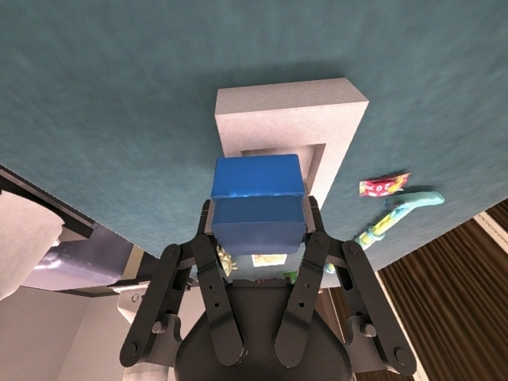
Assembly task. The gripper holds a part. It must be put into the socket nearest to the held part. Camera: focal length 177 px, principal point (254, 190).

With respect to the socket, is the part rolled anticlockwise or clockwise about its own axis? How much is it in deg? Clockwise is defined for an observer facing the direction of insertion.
1° anticlockwise
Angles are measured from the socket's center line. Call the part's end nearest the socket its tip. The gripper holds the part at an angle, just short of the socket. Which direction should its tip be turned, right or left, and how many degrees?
Left, 5 degrees
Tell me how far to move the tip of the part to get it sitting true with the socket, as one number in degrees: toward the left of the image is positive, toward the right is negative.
5°
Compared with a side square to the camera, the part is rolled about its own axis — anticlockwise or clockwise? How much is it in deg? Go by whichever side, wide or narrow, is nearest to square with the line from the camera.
3° anticlockwise
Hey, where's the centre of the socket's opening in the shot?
(280, 176)
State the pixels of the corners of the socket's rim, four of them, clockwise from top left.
(239, 150), (326, 142), (309, 194), (247, 200)
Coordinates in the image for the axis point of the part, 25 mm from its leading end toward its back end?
(259, 204)
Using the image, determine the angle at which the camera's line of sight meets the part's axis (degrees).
50
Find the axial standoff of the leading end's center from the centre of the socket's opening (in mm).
4.7
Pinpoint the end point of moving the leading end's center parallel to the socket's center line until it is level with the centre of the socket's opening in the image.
(258, 178)
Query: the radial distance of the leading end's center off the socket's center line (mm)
20.6
